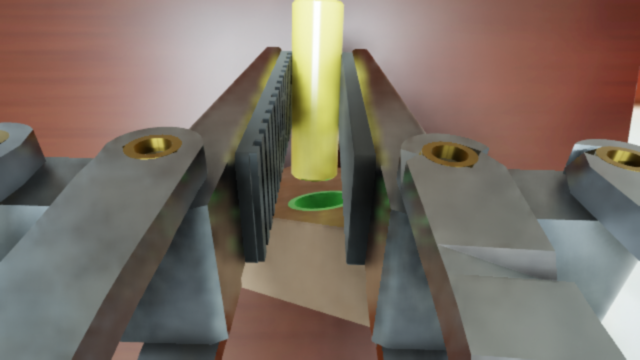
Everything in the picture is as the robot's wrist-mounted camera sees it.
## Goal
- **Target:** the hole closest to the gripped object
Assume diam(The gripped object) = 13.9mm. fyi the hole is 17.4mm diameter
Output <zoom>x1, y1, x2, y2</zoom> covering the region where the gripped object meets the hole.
<zoom>180, 20, 430, 270</zoom>
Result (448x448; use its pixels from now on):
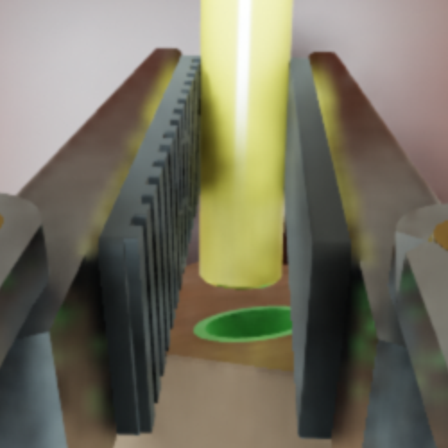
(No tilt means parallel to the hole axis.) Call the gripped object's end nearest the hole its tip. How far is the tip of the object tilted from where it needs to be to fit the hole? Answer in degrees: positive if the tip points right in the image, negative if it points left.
-8°
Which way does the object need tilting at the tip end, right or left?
Right
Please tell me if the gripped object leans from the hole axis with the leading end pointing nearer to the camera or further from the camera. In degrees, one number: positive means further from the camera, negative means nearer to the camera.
+5
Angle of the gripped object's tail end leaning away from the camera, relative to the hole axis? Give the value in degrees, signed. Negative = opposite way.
-5
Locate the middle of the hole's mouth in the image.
(254, 322)
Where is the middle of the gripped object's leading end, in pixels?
(240, 285)
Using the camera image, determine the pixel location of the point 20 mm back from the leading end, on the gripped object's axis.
(243, 168)
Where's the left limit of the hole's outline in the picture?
(204, 328)
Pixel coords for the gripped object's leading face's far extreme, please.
(239, 274)
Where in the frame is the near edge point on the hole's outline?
(257, 336)
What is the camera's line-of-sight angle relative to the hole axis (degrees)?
74
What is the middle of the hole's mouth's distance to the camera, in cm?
11.9 cm
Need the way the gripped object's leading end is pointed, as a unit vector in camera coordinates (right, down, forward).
[-0.03, 0.95, 0.31]
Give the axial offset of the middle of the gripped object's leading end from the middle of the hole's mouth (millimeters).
6.8
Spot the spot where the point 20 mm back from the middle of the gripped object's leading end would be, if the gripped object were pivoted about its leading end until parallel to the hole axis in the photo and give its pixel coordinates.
(226, 167)
